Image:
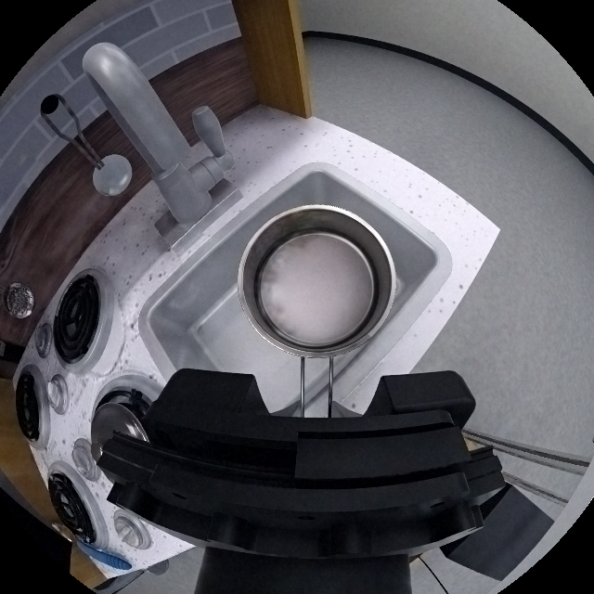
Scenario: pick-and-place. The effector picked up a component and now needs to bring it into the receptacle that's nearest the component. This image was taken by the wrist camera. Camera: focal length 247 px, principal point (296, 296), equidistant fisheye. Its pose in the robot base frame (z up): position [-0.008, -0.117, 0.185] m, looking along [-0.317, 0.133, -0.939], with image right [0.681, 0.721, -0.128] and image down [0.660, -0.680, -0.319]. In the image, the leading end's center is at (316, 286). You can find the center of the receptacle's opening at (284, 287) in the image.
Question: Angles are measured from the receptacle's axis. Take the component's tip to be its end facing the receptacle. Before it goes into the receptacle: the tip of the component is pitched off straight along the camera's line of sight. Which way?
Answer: Away from the lens
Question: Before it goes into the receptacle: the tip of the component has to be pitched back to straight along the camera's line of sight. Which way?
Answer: Toward the lens
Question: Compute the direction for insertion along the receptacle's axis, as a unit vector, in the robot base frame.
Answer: [0.00, 0.00, -1.00]
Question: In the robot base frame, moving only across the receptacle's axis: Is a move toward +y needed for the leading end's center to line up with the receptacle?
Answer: No
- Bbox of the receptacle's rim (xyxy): [143, 166, 443, 460]
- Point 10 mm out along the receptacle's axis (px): (281, 282)
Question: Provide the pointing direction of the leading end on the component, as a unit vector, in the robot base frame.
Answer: [-0.13, 0.05, -0.99]
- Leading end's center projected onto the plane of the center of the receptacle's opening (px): (318, 295)
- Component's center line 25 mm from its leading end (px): (316, 276)
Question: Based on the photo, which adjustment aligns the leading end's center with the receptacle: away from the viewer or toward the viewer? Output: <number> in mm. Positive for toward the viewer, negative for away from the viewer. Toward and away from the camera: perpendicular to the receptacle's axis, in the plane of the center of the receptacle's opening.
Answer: -15.1
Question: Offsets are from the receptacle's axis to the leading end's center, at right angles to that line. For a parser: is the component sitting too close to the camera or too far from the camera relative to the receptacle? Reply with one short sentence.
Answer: It is too close to the camera.
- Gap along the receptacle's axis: 19.0 mm
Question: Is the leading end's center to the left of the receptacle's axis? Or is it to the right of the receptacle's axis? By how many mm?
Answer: Right, 23.6 mm
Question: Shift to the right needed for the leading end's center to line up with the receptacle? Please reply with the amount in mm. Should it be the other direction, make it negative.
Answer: -23.6
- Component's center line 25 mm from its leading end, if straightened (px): (314, 271)
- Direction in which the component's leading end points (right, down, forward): [0.07, 0.19, 0.98]
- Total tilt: 8 degrees
